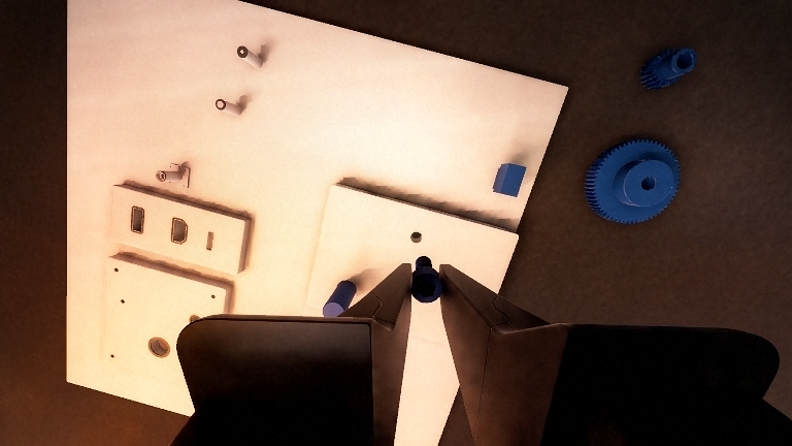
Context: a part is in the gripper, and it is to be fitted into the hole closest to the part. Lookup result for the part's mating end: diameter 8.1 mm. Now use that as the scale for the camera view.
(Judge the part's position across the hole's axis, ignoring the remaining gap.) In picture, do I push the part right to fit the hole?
No
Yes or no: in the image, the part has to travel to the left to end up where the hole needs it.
Yes
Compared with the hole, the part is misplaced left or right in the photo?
Right
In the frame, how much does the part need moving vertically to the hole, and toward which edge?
5.2 mm, toward the bottom edge
